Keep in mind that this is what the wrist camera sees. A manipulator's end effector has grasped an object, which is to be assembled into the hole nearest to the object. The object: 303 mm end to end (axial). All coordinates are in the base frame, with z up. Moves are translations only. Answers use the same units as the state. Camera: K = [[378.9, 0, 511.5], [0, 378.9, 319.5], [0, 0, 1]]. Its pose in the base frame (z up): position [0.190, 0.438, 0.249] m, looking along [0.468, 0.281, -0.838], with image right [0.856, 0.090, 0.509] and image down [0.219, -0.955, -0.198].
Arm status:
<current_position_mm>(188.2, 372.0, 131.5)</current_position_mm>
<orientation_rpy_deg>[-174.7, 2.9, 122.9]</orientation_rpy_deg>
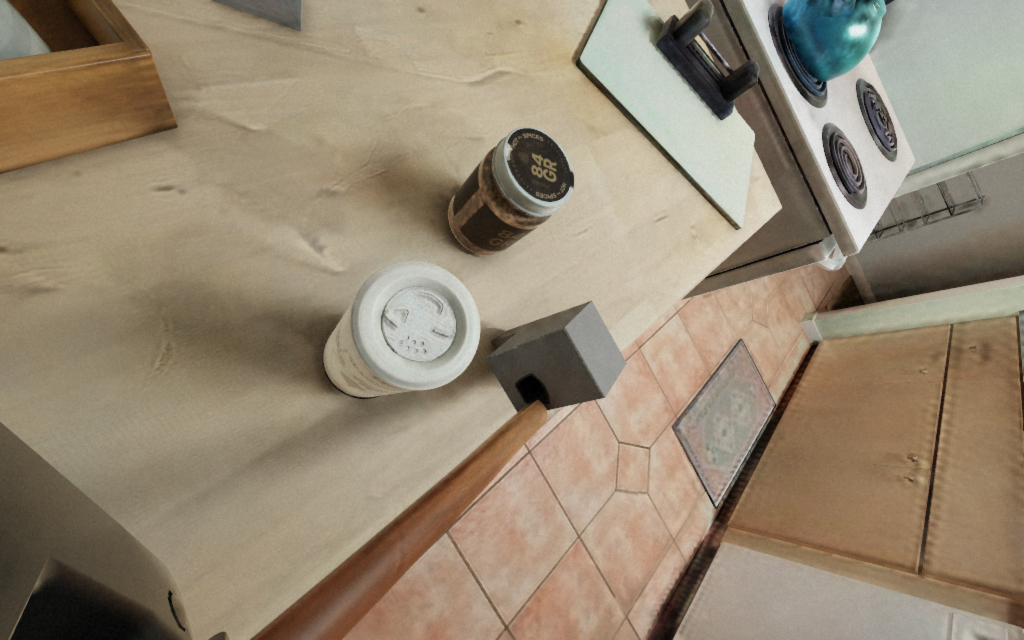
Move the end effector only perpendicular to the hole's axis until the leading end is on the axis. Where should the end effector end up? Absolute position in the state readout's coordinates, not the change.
(181.1, 380.8, 133.7)
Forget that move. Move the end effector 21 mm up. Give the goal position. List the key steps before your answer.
Now at (188.2, 372.0, 131.5)
Move by (0.0, 0.0, 21.0)
x: 188.2 + 0.0 = 188.2
y: 372.0 + 0.0 = 372.0
z: 131.5 + 21.0 = 152.5
Answer: (188.2, 372.0, 152.5)
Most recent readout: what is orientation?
[-174.7, 2.9, 122.9]
